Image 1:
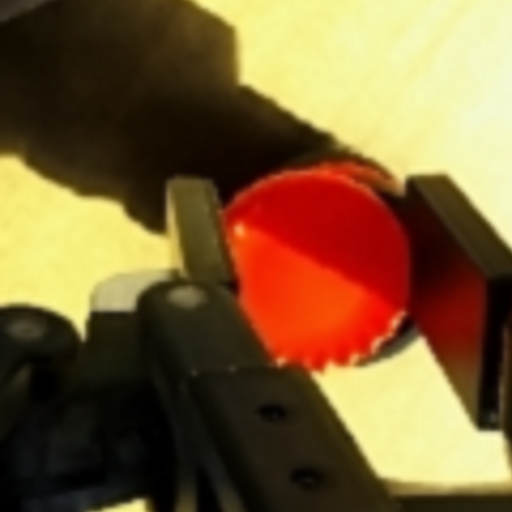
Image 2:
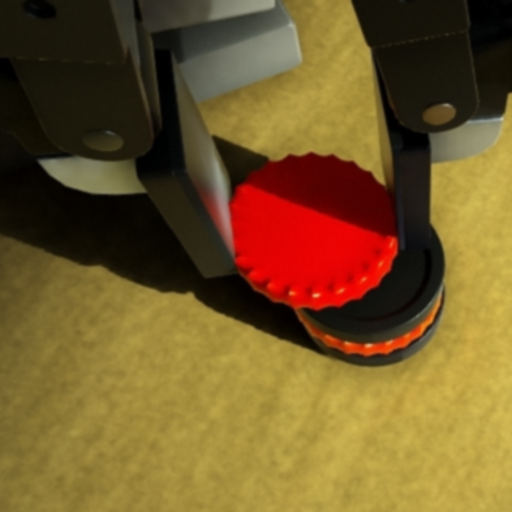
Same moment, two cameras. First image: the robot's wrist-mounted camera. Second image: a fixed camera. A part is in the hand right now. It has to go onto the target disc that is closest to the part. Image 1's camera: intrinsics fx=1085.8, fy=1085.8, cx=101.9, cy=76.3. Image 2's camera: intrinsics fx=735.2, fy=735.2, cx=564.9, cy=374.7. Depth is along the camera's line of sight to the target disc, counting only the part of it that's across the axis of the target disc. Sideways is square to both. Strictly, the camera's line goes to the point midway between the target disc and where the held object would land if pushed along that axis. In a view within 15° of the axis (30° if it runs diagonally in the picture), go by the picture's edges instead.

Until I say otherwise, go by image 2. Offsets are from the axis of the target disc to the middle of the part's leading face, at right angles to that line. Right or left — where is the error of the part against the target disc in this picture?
Left

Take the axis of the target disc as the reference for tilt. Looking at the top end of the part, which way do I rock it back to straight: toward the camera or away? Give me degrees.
Toward the camera, 4°

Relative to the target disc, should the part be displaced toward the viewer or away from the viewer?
Toward the viewer
